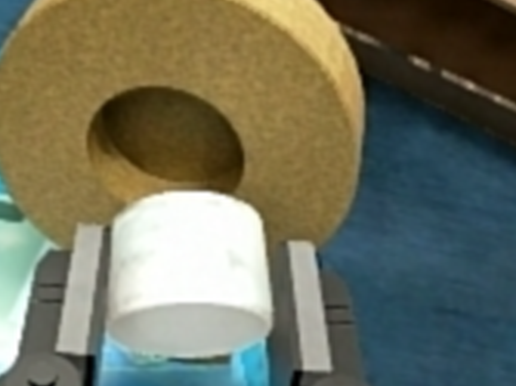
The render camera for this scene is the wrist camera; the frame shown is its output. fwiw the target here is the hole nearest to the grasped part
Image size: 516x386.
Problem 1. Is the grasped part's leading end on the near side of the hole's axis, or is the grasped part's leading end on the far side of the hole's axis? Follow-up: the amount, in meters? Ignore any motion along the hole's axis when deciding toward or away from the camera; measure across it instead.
0.0083 m to the near side

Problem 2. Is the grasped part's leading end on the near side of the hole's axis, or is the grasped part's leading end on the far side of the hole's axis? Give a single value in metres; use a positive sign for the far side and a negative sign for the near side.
-0.0083

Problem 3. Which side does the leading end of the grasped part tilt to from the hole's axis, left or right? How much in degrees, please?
17° left

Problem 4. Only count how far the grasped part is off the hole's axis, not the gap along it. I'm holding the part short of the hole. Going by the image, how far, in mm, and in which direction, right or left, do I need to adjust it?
9.8 mm, left

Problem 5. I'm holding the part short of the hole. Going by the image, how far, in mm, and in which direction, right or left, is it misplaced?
9.8 mm, right

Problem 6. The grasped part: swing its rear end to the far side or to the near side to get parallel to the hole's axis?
near side

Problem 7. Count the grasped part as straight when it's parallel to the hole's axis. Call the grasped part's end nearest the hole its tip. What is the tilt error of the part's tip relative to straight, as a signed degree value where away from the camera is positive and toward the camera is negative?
-20°

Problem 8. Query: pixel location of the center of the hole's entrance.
(164, 154)

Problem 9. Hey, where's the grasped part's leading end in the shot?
(187, 225)

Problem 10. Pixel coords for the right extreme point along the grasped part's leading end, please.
(259, 230)

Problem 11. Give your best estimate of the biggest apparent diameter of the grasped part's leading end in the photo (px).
150

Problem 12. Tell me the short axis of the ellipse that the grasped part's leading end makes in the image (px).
68

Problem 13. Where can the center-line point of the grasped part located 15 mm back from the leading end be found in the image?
(188, 292)

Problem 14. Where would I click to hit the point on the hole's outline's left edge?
(88, 129)

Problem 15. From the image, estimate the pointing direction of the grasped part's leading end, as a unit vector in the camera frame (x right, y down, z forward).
[-0.02, -0.93, 0.38]

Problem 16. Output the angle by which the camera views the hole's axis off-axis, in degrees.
38

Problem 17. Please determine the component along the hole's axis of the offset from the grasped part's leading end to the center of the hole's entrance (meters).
0.0308

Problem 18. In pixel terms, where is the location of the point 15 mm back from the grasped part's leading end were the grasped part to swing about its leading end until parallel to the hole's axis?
(172, 274)

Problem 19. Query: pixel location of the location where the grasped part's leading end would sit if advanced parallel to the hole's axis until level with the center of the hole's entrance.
(213, 141)

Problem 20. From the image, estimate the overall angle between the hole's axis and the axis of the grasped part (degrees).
26
